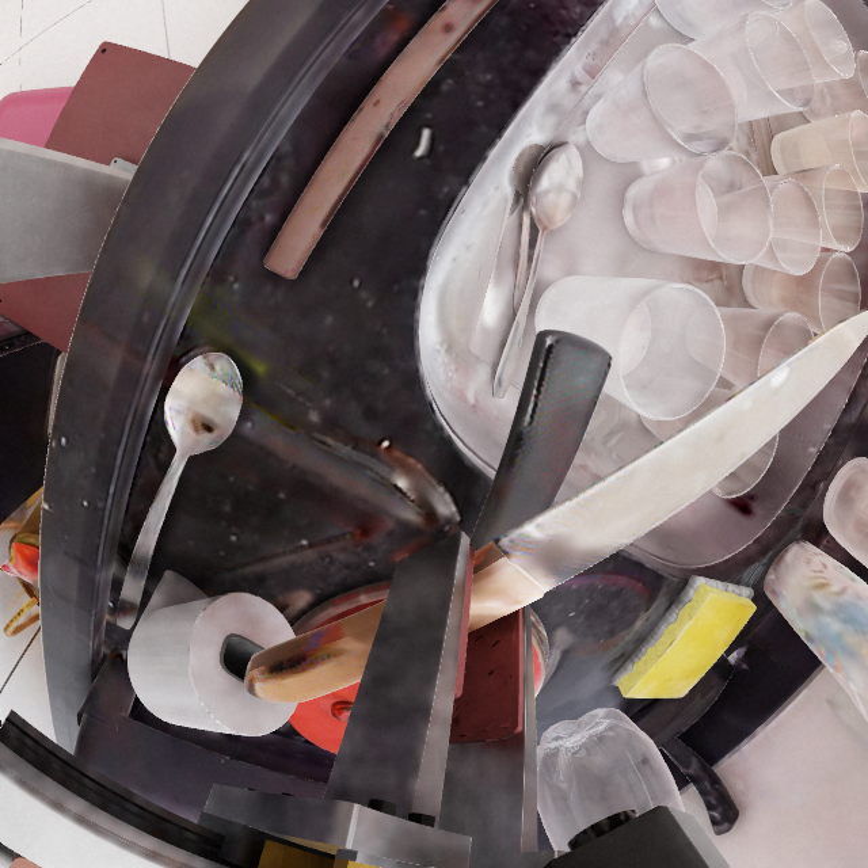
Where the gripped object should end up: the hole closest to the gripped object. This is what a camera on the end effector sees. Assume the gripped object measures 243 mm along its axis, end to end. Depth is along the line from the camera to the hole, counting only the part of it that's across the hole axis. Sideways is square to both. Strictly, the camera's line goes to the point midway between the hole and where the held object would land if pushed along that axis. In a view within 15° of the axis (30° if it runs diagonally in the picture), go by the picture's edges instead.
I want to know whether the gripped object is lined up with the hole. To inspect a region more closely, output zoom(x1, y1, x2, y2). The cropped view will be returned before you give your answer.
zoom(200, 570, 450, 820)
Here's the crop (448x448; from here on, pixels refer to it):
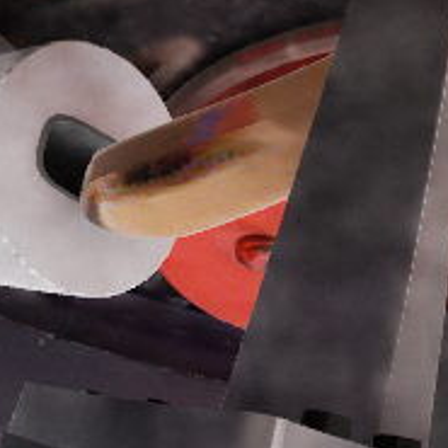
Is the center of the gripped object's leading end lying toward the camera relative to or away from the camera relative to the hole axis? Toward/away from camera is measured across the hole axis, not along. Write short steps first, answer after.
Leading end at (109, 206), hole at (93, 168)
Gap along the axis ≈ 9.1 mm
Pushed straight in, it lands at (84, 206)
Its miss has a component of 13.5 px toward the camera
Scale that way ≈ 3.39 px/mm
Offset = 13.5 / 3.39 = 4.0 mm
Final answer: toward
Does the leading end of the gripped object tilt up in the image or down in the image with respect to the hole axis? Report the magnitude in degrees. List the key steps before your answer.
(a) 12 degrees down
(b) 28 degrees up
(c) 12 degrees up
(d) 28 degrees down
Leading end at (109, 206)
50 mm back along its center line: (268, 142)
If it were straight, that would be at (287, 196)
The difference has a component of 56.1 px up in the image
At about 5.38 px/mm, that's 56.1 / 5.38 = 10.4 mm
Its tail end leans asin(10.4 / 50) = 12° that way, so its leading end points down in the image
Final answer: a
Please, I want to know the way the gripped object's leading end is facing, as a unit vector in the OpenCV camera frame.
[-0.79, 0.55, 0.27]
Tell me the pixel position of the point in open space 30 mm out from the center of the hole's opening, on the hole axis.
(183, 161)
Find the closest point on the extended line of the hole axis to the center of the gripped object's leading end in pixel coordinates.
(118, 166)
